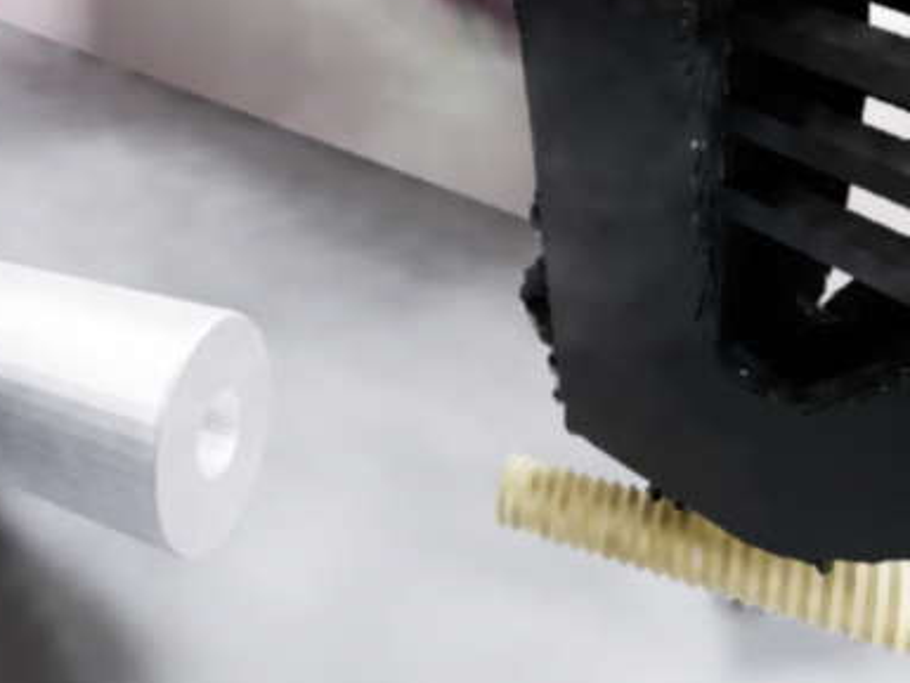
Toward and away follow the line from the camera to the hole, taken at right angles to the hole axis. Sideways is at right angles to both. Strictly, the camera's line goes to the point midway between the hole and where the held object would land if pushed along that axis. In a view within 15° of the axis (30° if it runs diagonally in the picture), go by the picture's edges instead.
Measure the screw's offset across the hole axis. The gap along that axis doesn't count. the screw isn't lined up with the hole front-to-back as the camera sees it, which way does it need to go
forward, toward the camera
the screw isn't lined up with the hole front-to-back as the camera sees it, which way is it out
back, away from the camera
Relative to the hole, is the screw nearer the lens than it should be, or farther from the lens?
Farther
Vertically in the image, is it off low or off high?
High
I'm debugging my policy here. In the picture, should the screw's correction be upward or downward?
Downward
